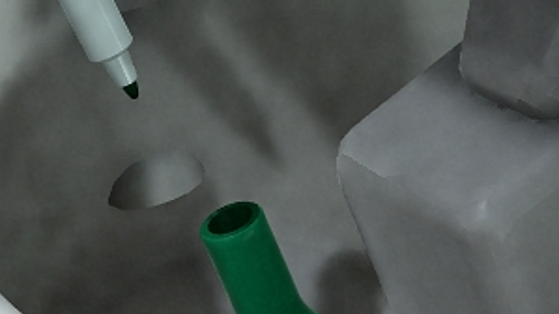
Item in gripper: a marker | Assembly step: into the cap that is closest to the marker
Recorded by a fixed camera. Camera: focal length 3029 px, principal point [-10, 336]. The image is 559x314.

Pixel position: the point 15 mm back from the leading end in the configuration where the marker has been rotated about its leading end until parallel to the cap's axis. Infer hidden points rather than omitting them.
[97, 12]
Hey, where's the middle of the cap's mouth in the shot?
[230, 220]
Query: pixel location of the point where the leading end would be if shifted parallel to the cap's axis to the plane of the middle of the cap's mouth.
[202, 246]
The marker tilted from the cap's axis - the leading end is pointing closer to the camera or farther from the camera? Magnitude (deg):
Closer, 8 deg
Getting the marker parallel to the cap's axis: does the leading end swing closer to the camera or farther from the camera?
Farther
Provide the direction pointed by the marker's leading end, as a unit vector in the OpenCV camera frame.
[0.45, 0.82, 0.36]
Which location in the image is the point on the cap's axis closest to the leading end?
[165, 72]
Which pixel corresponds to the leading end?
[136, 98]
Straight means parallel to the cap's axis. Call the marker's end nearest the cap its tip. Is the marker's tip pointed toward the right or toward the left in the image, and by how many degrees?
Toward the right, 3°
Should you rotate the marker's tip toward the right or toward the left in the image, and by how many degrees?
Toward the left, 3°
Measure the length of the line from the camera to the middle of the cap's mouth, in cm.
45.8 cm
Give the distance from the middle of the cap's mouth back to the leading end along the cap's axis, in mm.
27 mm
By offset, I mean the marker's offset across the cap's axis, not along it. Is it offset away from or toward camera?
Toward
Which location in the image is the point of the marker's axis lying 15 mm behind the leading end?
[91, 10]
